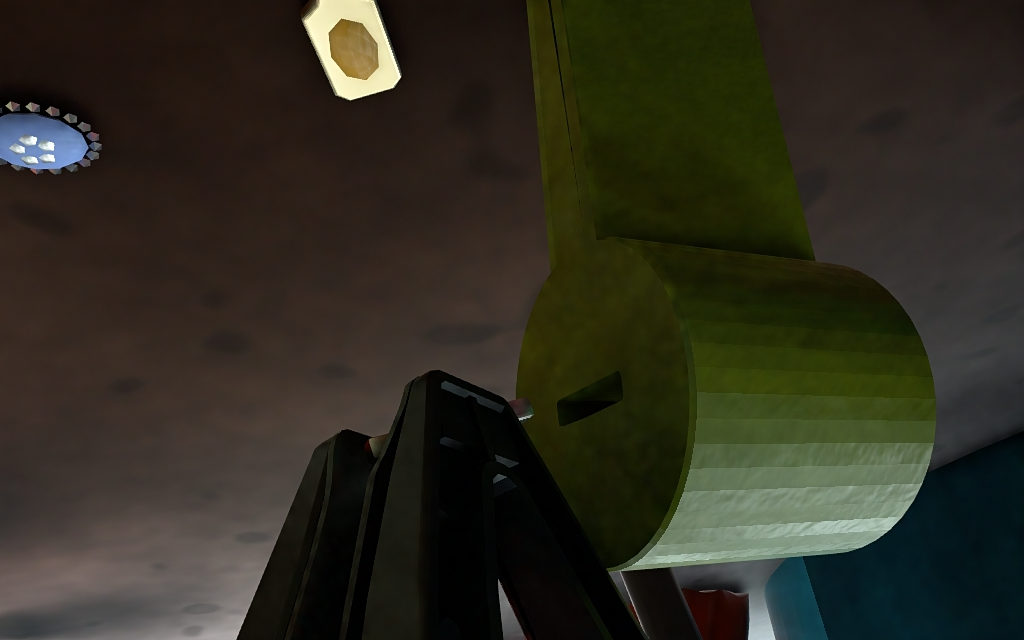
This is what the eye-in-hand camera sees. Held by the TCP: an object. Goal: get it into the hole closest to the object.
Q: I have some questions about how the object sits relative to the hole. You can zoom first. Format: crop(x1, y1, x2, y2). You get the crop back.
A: crop(290, 110, 670, 490)
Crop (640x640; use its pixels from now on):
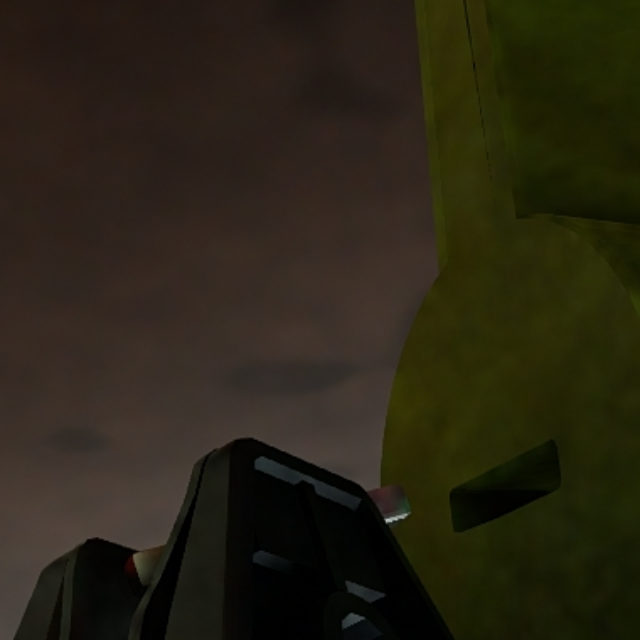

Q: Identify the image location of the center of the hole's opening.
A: (501, 490)

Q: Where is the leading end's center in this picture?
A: (401, 503)

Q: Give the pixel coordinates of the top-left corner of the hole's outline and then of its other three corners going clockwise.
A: (448, 490), (555, 437), (562, 489), (453, 537)

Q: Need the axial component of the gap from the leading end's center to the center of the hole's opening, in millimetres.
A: 7 mm

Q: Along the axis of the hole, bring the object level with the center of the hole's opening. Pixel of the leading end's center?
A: (489, 504)

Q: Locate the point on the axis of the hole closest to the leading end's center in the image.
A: (413, 488)

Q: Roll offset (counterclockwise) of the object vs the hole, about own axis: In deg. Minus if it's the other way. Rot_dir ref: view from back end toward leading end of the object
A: 6.2

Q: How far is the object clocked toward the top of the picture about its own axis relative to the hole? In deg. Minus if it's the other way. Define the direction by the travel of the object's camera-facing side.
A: 6.2

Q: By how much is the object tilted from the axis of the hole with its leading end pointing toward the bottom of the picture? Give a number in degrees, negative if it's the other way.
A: -14.5

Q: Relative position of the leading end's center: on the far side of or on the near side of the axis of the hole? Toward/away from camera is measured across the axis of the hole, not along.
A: Far side

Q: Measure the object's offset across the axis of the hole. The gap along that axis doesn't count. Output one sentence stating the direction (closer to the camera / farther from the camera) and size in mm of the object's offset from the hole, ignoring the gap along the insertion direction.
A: The object is 2 mm farther from the camera.

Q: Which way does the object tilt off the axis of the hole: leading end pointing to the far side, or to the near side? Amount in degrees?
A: Near side, 1.2°
